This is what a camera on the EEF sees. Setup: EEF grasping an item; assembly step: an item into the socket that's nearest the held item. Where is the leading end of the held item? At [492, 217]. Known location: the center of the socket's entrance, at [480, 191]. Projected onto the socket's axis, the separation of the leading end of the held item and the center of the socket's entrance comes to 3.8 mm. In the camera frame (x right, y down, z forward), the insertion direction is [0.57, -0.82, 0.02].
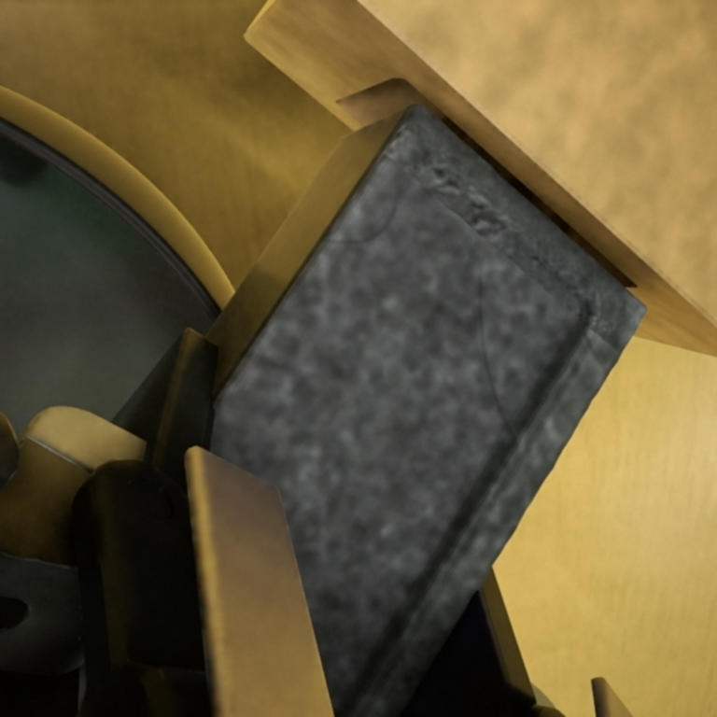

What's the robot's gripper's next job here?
Swing the item's rear end 6° farther from the camera, pivoting on its leading end. Move the item 4.0 mm left and 4.8 mm farther from the camera. Then push it straight in.
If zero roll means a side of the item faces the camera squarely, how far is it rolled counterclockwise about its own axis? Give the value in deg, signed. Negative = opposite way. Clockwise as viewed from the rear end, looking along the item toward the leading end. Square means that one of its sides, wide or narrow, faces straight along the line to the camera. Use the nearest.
-23
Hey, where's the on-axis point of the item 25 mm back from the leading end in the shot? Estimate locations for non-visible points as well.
[409, 344]
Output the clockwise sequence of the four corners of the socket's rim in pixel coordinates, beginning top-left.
[333, 101], [400, 74], [642, 290], [536, 272]
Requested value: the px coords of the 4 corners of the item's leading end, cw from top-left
[342, 133], [421, 96], [656, 307], [542, 302]
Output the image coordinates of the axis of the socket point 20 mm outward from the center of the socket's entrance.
[413, 288]
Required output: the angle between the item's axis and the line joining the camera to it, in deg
70
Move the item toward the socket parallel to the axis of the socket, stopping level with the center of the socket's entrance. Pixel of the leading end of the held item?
[505, 198]
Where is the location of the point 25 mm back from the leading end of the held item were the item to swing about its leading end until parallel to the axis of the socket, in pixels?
[404, 343]
